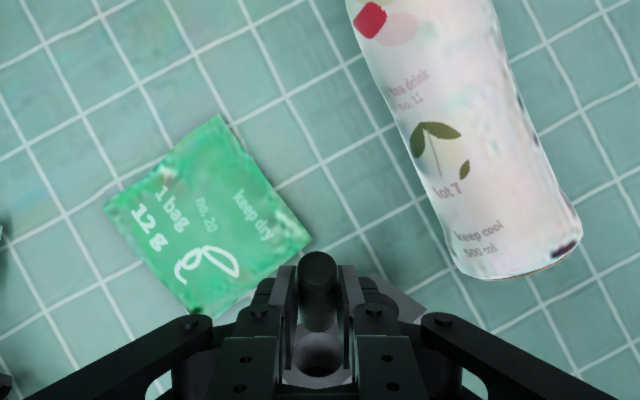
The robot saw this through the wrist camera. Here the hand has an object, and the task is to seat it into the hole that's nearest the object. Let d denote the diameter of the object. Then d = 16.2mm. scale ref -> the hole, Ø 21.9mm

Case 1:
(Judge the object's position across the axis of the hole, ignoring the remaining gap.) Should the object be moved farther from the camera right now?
No
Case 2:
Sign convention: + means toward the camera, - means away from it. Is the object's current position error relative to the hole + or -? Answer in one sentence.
The error is -.
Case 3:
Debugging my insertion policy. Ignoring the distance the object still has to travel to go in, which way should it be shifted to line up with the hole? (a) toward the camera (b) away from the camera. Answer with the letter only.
a
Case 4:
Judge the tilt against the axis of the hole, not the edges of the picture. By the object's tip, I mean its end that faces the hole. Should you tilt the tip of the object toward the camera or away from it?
toward
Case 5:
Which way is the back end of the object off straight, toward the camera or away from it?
Toward the camera, by 18.9°.
